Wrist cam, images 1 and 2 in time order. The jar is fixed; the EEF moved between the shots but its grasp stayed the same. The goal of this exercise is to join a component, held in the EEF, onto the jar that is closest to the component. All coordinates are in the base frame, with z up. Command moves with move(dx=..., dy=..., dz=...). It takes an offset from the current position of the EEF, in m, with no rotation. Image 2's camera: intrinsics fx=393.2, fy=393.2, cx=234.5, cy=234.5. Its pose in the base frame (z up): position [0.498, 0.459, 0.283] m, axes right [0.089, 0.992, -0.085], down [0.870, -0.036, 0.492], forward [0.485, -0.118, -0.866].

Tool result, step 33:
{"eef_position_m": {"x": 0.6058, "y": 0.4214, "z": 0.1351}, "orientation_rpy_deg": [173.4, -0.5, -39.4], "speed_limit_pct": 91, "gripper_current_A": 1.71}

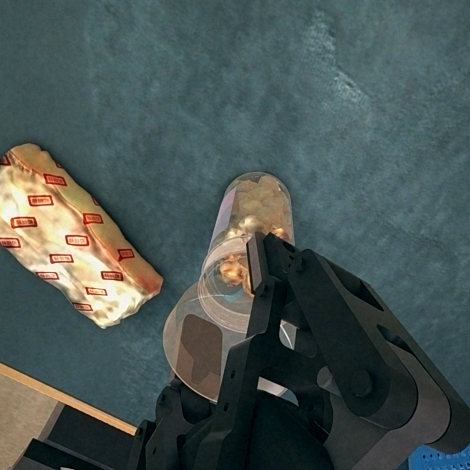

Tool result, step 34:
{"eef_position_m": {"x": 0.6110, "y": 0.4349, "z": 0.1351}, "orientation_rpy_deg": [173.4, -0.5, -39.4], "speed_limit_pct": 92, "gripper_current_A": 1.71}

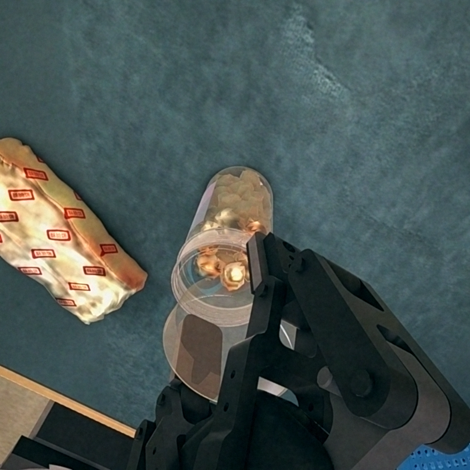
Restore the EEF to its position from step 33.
move(dx=-0.0052, dy=-0.0135, dz=0.0000)
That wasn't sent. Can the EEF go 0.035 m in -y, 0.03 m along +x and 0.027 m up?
move(dx=0.0300, dy=-0.0350, dz=0.0270)
